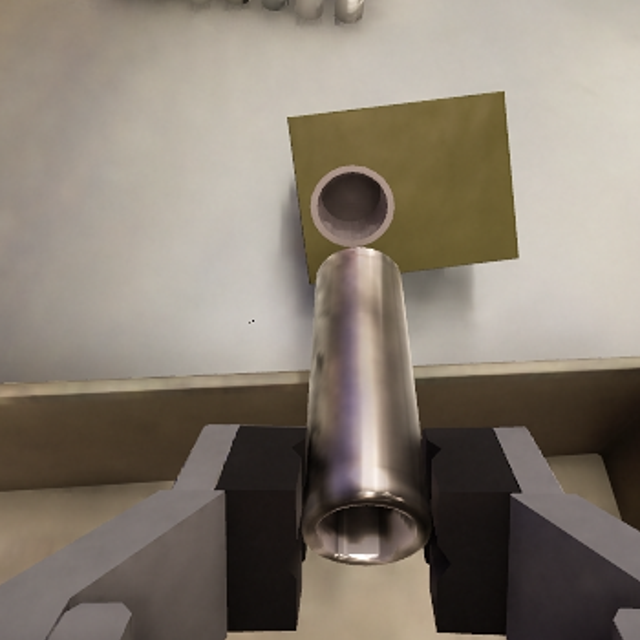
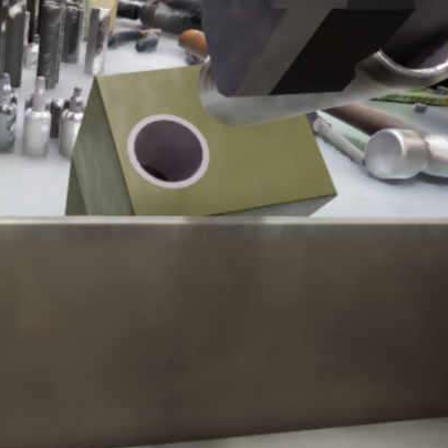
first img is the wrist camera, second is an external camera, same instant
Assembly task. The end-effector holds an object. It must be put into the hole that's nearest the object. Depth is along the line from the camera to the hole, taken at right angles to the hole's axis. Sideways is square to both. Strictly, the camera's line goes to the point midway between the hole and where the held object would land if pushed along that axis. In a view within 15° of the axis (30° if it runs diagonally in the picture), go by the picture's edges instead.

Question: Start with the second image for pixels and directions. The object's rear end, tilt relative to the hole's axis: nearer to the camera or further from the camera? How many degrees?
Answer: Nearer, 20 degrees
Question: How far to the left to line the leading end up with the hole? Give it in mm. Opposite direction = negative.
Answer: 5.2
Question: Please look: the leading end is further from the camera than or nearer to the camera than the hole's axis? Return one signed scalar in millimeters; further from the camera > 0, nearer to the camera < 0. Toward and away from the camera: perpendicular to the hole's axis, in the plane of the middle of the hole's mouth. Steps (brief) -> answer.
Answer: Leading end at (237, 85), hole at (168, 150)
Gap along the axis ≈ 41.4 mm
Pushed straight in, it lands at (174, 176)
Its miss has a component of 18.9 px nearer to the camera
Scale that way ≈ 3.18 px/mm
Offset = 18.9 / 3.18 = 5.9 mm
=> -5.9
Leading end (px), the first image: (358, 278)
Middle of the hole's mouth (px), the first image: (352, 206)
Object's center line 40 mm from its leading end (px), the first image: (363, 464)
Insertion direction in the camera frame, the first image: [-0.03, -0.12, 0.99]
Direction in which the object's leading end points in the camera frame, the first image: [-0.01, -0.53, 0.85]
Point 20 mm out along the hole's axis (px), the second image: (193, 110)
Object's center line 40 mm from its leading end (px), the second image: (367, 34)
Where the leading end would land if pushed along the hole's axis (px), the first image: (353, 234)
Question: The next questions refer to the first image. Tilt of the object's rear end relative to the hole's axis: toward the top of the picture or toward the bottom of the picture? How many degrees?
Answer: Down, 25 degrees
